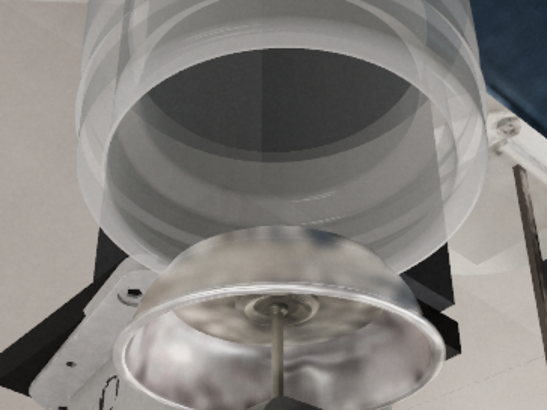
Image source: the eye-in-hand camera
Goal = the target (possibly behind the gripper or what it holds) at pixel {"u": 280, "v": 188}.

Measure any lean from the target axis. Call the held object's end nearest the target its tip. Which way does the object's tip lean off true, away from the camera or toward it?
Toward

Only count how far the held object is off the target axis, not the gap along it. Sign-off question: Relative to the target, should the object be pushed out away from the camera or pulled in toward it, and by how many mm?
In toward the camera, 5.2 mm

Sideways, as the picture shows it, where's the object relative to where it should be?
Too far left

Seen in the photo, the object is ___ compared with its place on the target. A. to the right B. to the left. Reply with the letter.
B
